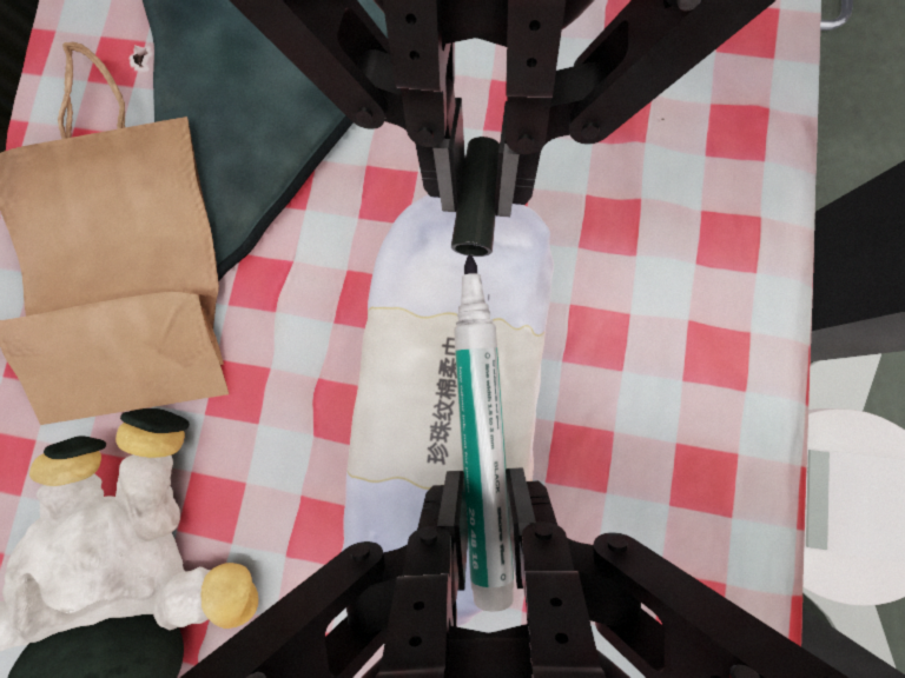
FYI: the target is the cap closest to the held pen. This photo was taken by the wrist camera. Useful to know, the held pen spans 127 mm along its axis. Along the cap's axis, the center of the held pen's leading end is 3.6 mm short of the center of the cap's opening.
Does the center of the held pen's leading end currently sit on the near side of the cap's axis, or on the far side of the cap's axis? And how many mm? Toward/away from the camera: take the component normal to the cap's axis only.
Near side, 4.0 mm

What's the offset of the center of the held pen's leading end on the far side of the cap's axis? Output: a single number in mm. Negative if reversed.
-4.0

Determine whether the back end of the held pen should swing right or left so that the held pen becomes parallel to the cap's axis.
Left

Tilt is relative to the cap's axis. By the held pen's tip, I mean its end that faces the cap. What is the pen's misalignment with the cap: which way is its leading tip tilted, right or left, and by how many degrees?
Left, 11 degrees

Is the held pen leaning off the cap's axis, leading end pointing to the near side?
Yes

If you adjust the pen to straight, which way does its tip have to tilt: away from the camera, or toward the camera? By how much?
Away from the camera, 3 degrees
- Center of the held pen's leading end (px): (469, 255)
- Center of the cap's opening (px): (471, 250)
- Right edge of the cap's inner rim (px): (487, 252)
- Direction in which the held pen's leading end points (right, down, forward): [-0.07, -1.00, 0.06]
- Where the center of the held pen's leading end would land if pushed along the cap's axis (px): (470, 246)
